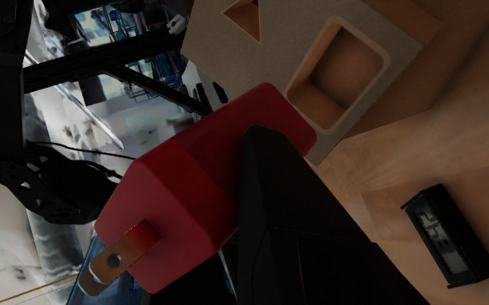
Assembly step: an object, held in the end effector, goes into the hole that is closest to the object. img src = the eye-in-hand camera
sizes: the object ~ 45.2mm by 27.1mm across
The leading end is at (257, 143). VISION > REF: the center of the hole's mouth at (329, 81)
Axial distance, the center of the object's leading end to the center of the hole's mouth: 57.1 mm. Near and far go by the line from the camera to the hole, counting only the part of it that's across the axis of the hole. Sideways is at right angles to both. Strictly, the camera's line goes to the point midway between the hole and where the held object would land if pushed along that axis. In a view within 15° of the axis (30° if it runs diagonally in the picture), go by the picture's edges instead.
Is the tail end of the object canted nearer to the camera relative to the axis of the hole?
Yes
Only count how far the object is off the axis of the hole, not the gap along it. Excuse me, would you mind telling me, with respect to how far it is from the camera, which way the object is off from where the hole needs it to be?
Too far from the camera
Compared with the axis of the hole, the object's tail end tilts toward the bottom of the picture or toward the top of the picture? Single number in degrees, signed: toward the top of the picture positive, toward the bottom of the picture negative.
1
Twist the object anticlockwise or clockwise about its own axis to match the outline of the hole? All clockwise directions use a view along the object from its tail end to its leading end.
Anticlockwise
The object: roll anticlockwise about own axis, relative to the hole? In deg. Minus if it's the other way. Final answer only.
-10
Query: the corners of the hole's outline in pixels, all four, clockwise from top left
(332, 18), (387, 60), (327, 133), (283, 97)
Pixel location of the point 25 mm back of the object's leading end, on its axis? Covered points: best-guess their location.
(215, 178)
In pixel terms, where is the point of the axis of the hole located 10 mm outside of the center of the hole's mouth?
(320, 89)
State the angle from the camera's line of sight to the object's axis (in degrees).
42
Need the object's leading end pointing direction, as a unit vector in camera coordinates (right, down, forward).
[0.54, -0.45, 0.71]
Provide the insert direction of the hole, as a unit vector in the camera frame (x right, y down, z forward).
[0.57, -0.49, 0.66]
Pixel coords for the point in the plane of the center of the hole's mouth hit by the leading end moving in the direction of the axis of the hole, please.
(324, 85)
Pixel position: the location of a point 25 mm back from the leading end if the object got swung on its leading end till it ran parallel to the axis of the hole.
(213, 180)
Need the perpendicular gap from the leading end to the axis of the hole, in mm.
3.6
